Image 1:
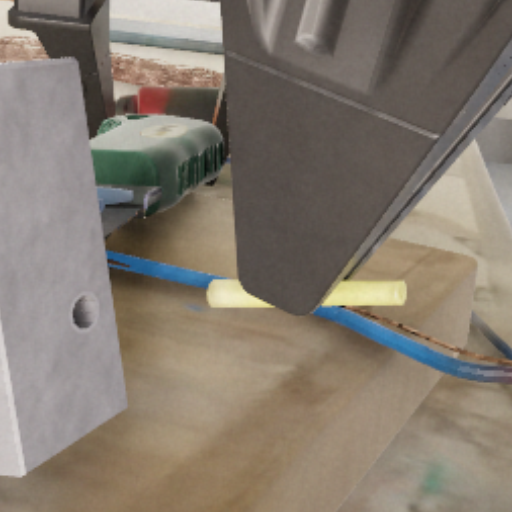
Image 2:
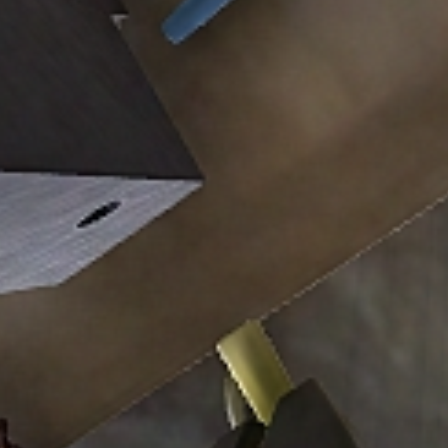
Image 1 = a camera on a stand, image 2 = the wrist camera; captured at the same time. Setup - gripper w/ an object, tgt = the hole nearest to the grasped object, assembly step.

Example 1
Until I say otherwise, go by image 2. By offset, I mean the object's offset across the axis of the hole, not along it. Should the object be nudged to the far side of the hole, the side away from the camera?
Yes
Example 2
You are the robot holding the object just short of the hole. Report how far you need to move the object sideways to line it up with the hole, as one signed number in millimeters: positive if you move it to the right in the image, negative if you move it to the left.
-6.0 mm
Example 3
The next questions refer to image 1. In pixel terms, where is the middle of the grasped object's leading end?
(214, 293)
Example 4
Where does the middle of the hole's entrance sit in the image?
(84, 312)
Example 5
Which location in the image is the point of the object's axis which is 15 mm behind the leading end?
(310, 293)
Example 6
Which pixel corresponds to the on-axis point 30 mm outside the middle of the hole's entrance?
(274, 316)
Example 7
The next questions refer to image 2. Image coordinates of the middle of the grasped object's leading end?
(236, 331)
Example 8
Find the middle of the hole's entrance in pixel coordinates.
(100, 213)
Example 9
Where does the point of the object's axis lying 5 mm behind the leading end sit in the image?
(263, 380)
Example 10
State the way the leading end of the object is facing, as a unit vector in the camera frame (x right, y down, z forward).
[-0.51, -0.77, 0.38]
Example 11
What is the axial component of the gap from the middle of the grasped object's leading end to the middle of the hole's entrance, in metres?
0.0170
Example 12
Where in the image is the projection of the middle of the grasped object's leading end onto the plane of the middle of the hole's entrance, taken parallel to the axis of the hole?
(149, 176)
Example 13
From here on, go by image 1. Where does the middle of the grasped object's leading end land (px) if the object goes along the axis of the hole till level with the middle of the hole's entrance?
(113, 291)
